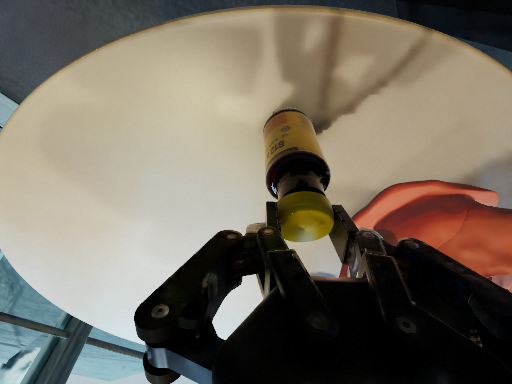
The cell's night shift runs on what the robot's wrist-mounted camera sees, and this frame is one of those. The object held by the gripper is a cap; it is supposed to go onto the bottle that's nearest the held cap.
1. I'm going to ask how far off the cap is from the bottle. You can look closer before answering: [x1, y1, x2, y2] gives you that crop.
[240, 160, 350, 270]
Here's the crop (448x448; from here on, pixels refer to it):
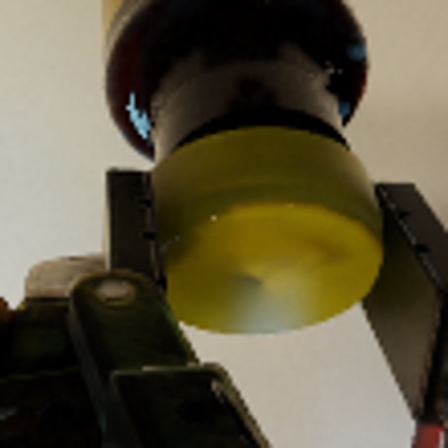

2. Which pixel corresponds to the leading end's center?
(251, 205)

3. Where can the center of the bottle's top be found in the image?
(256, 181)

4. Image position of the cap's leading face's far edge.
(264, 269)

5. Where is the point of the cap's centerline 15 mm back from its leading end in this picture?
(261, 280)

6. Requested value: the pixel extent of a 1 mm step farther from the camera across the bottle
4.2

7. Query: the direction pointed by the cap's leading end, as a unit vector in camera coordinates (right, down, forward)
[0.01, -0.75, 0.66]

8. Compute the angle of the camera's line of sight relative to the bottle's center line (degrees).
46°

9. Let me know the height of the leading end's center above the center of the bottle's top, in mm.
3 mm

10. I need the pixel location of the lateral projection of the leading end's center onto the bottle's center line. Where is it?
(258, 191)

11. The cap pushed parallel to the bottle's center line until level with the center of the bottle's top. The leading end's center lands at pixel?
(249, 194)

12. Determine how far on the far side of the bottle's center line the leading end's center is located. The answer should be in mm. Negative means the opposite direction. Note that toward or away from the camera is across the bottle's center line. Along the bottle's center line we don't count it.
+3

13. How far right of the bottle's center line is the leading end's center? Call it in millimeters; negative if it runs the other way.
-2

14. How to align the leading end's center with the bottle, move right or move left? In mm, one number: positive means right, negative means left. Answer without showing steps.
+2

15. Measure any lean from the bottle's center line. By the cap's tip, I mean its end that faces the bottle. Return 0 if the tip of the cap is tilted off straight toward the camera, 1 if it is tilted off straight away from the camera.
0
